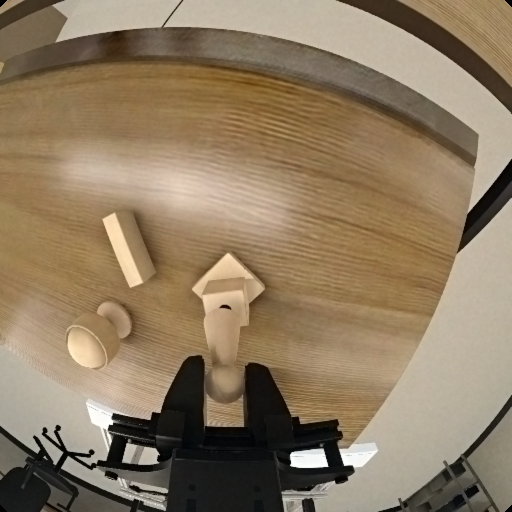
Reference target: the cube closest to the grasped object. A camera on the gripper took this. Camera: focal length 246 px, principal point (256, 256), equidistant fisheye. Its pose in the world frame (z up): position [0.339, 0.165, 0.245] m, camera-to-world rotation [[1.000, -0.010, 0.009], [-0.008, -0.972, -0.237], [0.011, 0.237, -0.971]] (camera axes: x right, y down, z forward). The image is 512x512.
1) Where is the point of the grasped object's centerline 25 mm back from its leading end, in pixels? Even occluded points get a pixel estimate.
(223, 349)
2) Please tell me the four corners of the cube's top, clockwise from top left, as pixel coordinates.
(200, 294), (243, 289), (249, 326), (208, 329)
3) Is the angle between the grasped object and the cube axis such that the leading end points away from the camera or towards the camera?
Towards
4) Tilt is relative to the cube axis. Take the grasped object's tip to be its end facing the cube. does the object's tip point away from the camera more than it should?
no
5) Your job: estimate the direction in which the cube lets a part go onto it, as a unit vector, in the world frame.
[0.00, 0.00, -1.00]
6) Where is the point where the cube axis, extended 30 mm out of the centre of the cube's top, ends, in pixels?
(220, 332)
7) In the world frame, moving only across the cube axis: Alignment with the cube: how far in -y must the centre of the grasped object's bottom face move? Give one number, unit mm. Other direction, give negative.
0.3
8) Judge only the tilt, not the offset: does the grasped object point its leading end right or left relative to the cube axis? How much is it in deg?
9° left
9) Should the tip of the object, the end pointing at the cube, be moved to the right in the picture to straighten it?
Yes
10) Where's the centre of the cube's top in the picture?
(225, 310)
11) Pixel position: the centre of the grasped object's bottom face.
(222, 322)
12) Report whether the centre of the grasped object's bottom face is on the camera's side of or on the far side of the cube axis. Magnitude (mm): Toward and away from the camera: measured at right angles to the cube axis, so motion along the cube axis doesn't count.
0.3 mm to the camera's side
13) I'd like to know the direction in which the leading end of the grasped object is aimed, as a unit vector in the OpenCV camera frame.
[-0.13, -0.40, 0.91]
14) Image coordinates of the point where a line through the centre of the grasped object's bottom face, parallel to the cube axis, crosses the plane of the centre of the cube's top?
(225, 310)
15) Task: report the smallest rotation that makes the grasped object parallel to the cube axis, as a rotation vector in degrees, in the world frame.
[-10, -7, 0]
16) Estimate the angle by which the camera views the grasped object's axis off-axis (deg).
39
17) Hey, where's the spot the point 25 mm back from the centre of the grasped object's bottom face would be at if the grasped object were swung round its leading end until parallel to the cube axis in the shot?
(217, 343)
